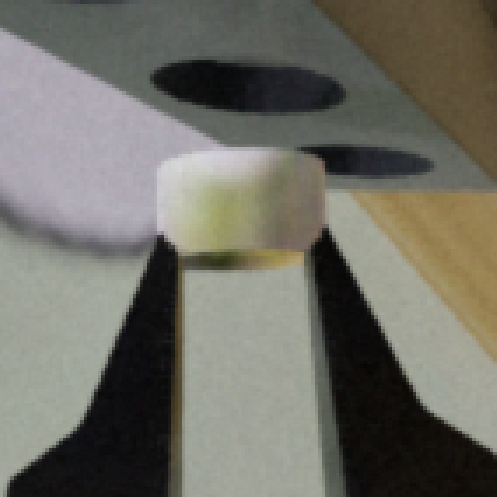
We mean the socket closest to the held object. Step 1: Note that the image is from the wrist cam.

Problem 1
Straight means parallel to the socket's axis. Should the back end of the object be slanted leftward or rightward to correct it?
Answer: It should be slanted leftward.

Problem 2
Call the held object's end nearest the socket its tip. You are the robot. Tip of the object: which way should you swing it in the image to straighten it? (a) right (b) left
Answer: a

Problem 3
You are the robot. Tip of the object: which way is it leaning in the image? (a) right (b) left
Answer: b
